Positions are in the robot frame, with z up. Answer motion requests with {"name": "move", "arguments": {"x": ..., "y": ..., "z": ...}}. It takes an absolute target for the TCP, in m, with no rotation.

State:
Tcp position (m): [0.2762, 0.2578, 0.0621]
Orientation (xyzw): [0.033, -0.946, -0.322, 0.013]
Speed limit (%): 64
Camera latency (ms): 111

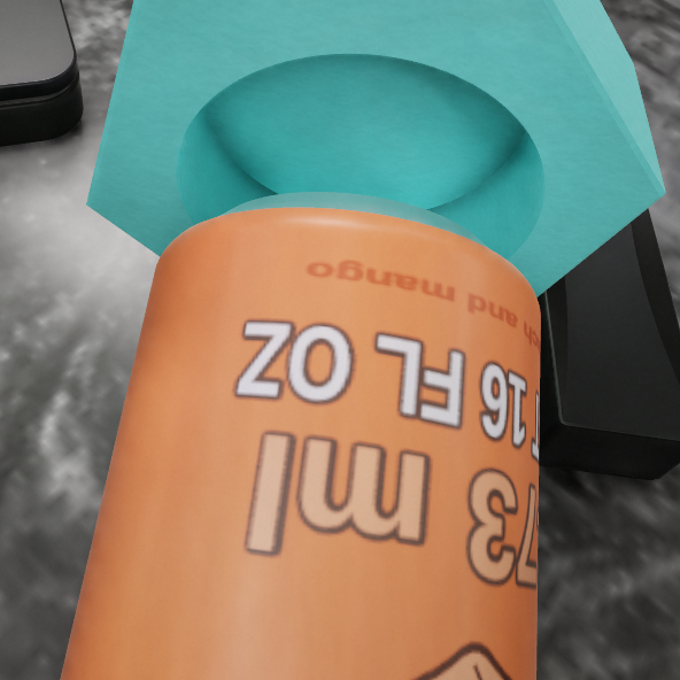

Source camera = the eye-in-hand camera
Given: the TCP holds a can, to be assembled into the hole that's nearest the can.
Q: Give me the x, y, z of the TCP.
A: [0.2762, 0.2578, 0.0621]
